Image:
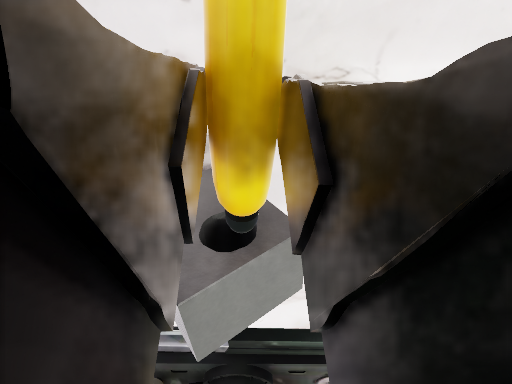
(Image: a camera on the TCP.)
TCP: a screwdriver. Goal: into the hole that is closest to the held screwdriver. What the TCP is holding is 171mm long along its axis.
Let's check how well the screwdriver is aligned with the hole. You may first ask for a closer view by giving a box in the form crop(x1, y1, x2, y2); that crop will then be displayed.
crop(90, 50, 400, 360)
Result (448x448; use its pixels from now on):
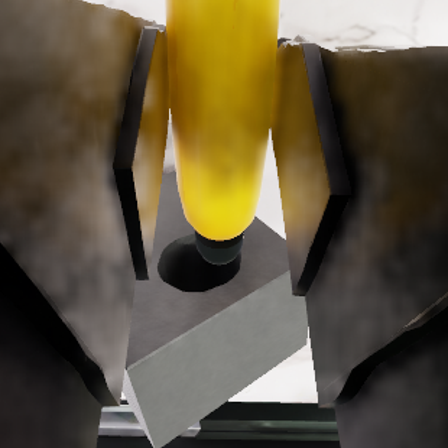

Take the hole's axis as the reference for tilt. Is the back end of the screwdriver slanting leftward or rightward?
It slants rightward.

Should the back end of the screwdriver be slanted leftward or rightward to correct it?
It should be slanted leftward.

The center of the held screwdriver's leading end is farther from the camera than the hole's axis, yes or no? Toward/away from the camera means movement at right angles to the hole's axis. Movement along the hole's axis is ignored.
No

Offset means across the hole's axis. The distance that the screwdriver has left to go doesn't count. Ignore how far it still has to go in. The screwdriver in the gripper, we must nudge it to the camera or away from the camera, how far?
Away from the camera, 4.3 mm.

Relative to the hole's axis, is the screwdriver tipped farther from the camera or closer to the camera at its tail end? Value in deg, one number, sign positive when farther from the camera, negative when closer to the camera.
-8.4
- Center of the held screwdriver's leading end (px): (219, 252)
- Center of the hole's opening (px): (199, 260)
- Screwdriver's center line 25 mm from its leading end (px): (220, 182)
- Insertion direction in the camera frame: [0.06, 0.79, 0.61]
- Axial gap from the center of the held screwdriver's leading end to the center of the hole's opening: 5.7 mm
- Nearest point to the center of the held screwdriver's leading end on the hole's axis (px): (197, 244)
